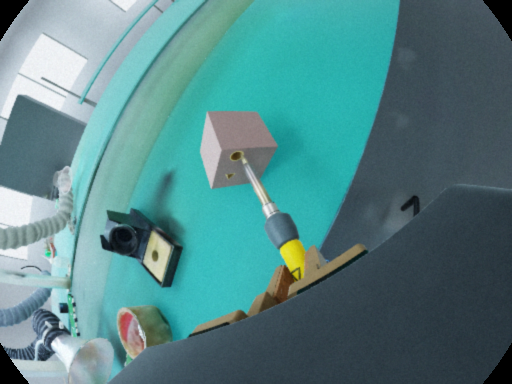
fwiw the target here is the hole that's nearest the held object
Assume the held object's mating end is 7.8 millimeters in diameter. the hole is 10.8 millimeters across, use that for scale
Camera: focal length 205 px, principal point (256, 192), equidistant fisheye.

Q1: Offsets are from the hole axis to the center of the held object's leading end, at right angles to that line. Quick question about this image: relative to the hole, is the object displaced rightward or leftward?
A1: It's displaced rightward.
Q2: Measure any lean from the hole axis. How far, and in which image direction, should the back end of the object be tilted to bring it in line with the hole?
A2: 3° to the left
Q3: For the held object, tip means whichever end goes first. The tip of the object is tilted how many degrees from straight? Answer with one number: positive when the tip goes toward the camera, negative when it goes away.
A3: -7°
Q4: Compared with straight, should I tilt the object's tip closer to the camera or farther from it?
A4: Closer to the camera.
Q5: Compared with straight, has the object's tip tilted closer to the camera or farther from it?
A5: Farther from the camera.
